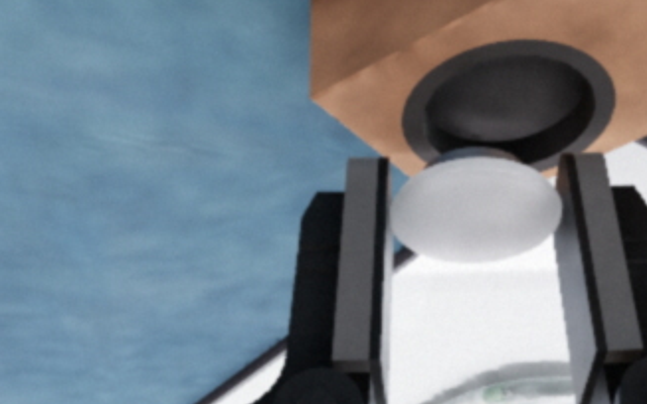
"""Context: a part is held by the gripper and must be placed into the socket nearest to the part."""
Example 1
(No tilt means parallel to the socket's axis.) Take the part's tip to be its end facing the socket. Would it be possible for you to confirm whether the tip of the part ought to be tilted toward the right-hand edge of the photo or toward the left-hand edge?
It ought to be tilted toward the left-hand edge.
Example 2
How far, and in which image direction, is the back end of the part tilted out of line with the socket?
4° to the left
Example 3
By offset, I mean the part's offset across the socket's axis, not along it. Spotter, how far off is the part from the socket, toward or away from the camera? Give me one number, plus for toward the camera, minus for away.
+1.2 mm
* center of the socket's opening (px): (509, 116)
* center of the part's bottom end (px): (473, 179)
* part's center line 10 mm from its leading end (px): (476, 228)
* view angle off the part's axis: 55°
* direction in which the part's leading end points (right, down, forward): [-0.06, -0.78, 0.62]
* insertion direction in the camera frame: [-0.12, -0.76, 0.63]
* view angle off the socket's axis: 51°
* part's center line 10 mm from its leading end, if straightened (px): (480, 227)
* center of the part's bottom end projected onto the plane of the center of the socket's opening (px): (465, 119)
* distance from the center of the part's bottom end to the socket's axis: 8.3 mm
